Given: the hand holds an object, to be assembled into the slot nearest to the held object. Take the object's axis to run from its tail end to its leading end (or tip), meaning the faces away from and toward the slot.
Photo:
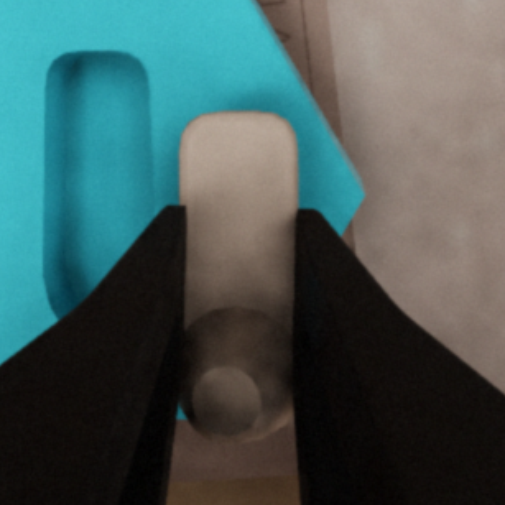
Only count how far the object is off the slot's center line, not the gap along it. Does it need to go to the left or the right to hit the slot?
left
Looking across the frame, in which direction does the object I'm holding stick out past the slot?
To the right.
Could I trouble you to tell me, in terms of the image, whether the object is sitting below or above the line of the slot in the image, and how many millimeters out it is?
Below, 9 mm
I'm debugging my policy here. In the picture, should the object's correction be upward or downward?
Upward
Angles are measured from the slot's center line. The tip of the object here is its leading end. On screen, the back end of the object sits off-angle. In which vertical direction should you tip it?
Down
